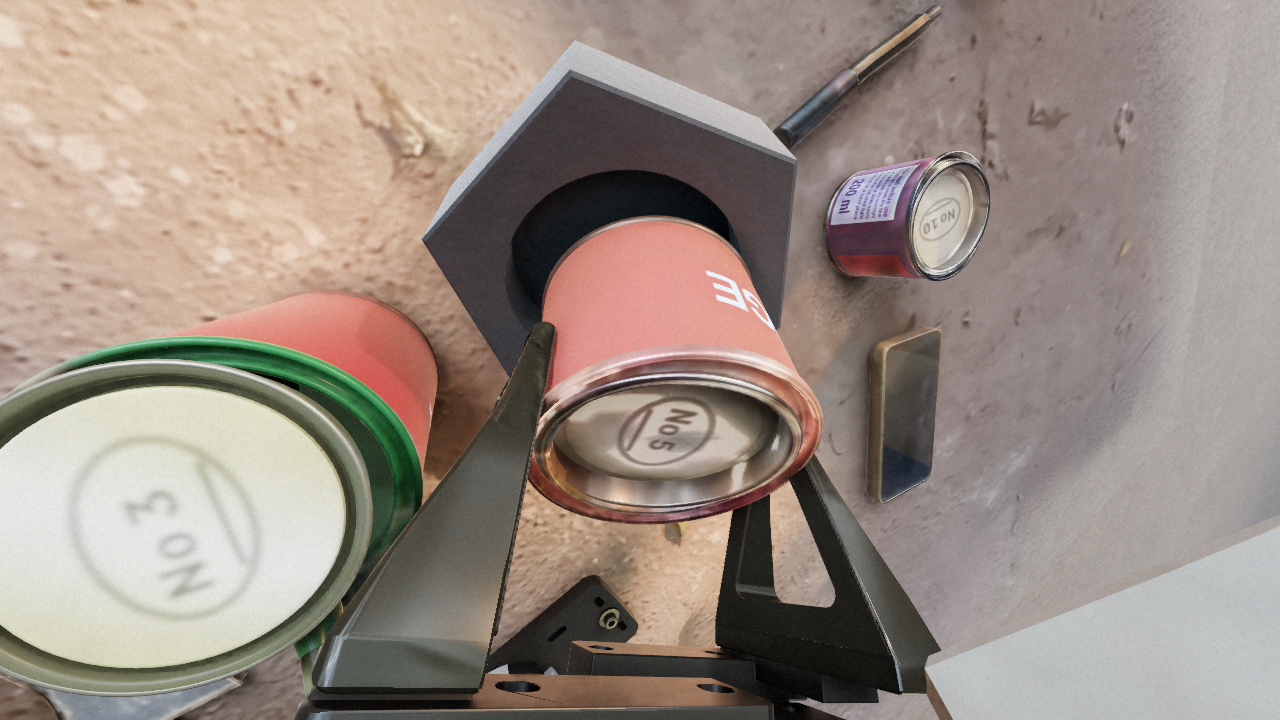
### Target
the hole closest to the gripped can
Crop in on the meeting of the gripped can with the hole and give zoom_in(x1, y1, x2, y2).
zoom_in(380, 120, 860, 600)
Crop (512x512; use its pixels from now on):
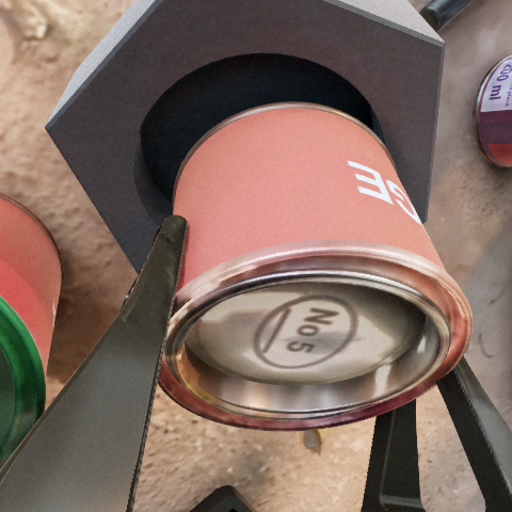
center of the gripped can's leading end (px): (286, 209)
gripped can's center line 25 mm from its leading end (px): (292, 257)
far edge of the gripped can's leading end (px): (293, 284)
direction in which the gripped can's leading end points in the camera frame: [-0.06, -0.69, 0.72]
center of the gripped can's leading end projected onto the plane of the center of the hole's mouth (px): (285, 205)
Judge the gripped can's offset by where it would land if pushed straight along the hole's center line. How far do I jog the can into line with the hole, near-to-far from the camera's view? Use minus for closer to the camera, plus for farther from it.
-11.8 mm
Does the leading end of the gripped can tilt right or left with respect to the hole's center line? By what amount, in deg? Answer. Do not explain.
1° right
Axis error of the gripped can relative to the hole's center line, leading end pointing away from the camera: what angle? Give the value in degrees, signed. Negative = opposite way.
+3
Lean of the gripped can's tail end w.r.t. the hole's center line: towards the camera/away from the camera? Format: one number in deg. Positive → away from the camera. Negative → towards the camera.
-3
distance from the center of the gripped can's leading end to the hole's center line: 13.9 mm
